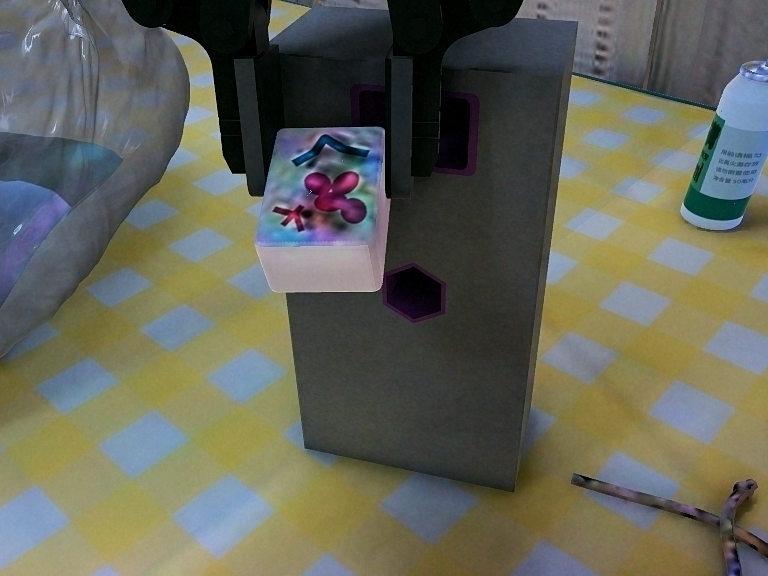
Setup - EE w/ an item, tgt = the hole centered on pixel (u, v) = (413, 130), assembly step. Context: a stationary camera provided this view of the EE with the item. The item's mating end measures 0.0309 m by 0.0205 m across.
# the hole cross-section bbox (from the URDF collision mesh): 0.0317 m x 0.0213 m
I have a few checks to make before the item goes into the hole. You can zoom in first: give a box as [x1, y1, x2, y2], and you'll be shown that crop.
[110, 0, 530, 420]
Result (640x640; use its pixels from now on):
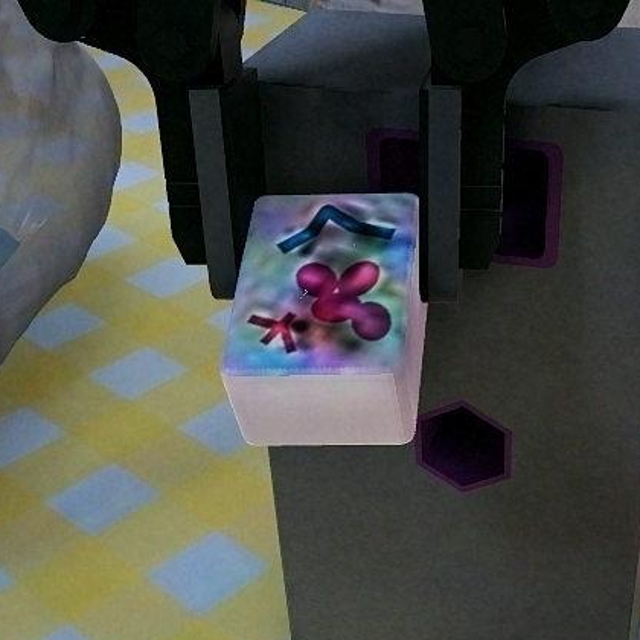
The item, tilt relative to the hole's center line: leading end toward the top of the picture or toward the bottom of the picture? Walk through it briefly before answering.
Leading end at [345, 231]
30 mm back along its center line: [324, 354]
If it were straight, that would be at [285, 309]
The difference has a component of 46.2 px toward the bottom of the picture
At about 5.15 px/mm, that's 46.2 / 5.15 = 9.0 mm
Its back end leans asin(9.0 / 30) = 17° that way, so its leading end points toward the top of the picture
Answer: up
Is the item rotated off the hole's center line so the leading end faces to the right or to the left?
left
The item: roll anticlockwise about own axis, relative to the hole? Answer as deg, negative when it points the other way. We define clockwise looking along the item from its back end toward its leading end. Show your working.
Across its leading end, its midline runs from [265, 233] to [426, 230]
Matched to the hole, that would run from [265, 232] to [426, 231]
So it's rolled about 1° anticlockwise
Answer: 1
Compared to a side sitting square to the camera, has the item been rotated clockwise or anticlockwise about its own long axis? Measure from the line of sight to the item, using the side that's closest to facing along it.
anticlockwise
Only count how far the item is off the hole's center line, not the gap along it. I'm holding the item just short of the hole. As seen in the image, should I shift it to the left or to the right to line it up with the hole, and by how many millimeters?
To the right, 19.9 mm
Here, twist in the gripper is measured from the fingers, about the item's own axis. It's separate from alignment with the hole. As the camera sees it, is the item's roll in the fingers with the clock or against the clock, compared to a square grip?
against the clock
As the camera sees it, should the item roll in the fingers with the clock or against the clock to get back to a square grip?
with the clock
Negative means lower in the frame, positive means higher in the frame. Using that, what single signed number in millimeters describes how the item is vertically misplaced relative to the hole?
-5.1 mm
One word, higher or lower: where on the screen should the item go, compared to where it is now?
higher
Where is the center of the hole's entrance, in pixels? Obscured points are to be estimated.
[462, 198]
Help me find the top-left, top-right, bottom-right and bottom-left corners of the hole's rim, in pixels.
[378, 136], [549, 151], [544, 259], [383, 242]
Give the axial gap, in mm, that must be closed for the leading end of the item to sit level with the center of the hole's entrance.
9.3 mm
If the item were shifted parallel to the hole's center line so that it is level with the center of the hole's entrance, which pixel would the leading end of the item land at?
[361, 211]
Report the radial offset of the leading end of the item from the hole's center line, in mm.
20.6
